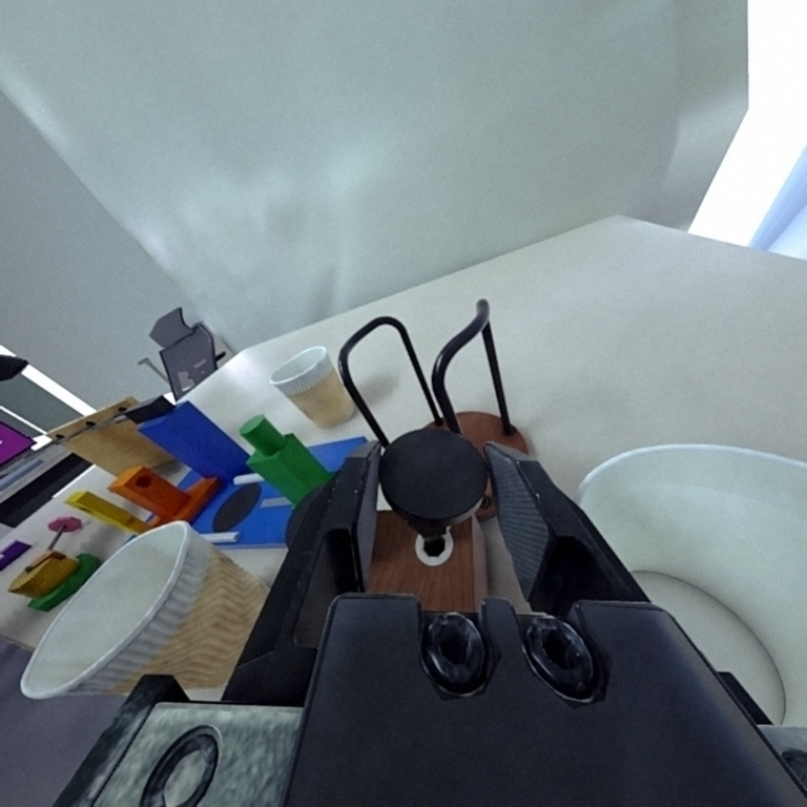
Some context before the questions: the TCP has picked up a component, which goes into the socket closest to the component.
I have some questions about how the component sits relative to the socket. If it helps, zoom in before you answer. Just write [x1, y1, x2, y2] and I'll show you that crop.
[350, 490, 460, 600]
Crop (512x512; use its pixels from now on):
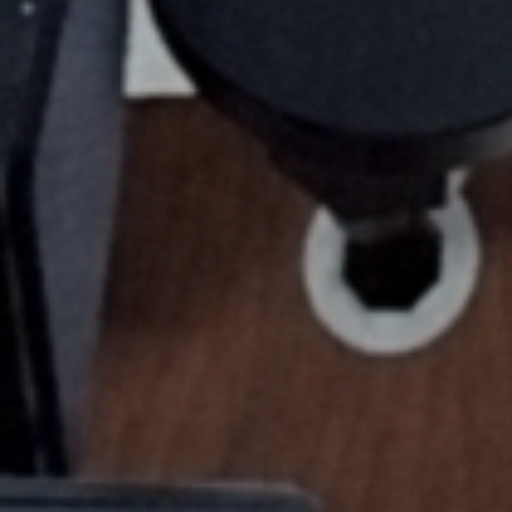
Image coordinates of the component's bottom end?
(366, 209)
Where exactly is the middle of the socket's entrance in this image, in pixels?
(389, 252)
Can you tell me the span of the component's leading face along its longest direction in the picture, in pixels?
78
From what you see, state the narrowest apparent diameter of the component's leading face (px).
73
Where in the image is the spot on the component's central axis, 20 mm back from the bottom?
(370, 121)
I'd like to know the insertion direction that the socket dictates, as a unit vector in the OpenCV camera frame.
[0.37, 0.74, 0.56]
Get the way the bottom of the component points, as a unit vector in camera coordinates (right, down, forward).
[0.04, 0.77, 0.64]
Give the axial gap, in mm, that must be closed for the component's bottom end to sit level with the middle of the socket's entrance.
6.8 mm
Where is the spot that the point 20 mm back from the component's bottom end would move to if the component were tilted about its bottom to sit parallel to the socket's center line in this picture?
(304, 120)
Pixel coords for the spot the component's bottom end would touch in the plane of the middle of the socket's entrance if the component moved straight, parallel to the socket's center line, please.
(385, 236)
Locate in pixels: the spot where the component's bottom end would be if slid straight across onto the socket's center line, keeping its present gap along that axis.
(370, 225)
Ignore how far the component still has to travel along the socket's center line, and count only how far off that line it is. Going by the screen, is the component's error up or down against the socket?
The error is up on the screen.
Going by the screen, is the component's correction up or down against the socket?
The correction is down on the screen.
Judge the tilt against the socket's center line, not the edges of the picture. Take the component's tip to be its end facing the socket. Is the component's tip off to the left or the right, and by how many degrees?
The left, 19°
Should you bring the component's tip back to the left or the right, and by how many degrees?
The right, 19°
